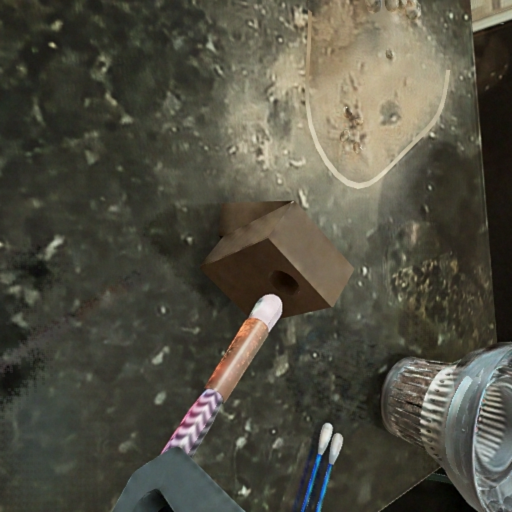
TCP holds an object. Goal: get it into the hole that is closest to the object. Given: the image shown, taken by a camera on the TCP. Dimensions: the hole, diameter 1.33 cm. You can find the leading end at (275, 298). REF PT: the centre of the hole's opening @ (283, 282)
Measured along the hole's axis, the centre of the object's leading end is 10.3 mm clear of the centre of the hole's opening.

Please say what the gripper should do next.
Swing the object's back end 11 degrees further from the camera, pivoting on its leading end. Move the object 4 mm further from the camera. Then push it straight in.
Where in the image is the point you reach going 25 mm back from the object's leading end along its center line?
(245, 346)
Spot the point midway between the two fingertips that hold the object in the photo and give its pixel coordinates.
(167, 471)
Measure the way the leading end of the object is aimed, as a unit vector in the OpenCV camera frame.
[0.42, -0.58, 0.70]
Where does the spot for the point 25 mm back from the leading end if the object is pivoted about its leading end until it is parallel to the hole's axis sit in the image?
(240, 351)
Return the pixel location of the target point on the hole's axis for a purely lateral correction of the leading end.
(271, 302)
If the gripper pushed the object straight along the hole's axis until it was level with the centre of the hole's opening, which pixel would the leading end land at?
(288, 278)
